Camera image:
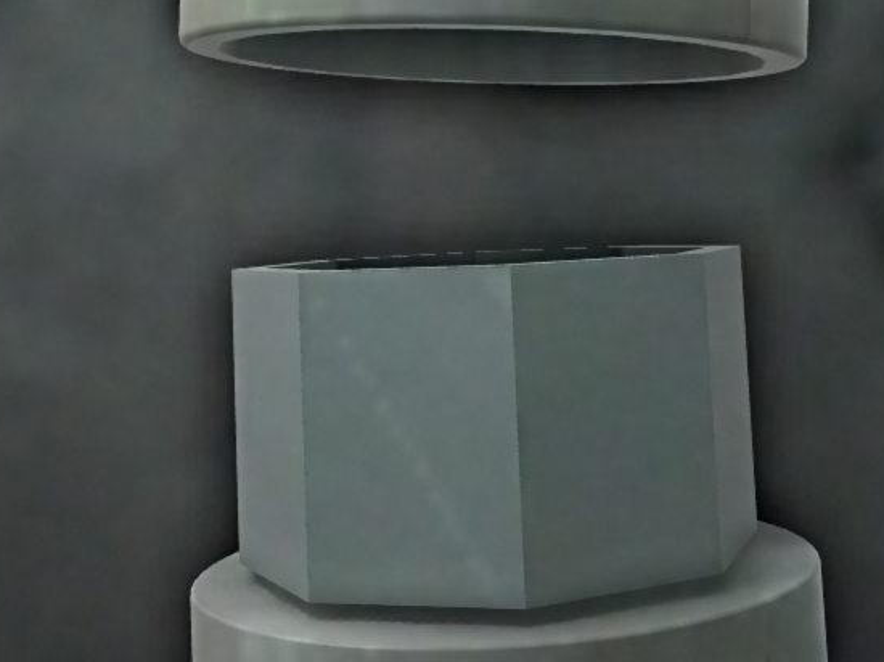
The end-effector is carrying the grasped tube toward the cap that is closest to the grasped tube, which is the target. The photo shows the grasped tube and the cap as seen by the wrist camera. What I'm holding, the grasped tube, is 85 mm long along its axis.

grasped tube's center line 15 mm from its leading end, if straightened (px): [479, 583]
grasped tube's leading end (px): [488, 255]
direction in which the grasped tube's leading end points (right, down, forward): [-0.05, -0.99, 0.11]
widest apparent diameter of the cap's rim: 545 px
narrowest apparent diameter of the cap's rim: 52 px

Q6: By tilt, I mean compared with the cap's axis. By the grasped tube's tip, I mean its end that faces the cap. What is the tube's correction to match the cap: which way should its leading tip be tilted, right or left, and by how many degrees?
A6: Right, 5 degrees

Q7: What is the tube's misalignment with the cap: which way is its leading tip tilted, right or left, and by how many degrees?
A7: Left, 5 degrees
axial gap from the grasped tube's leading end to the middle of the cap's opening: 9.1 mm

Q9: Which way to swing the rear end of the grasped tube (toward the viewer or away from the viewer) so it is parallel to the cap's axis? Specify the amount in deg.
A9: 0°

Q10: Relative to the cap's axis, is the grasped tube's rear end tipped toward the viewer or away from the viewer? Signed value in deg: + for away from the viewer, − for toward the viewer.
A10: 0
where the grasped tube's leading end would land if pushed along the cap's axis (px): [494, 63]
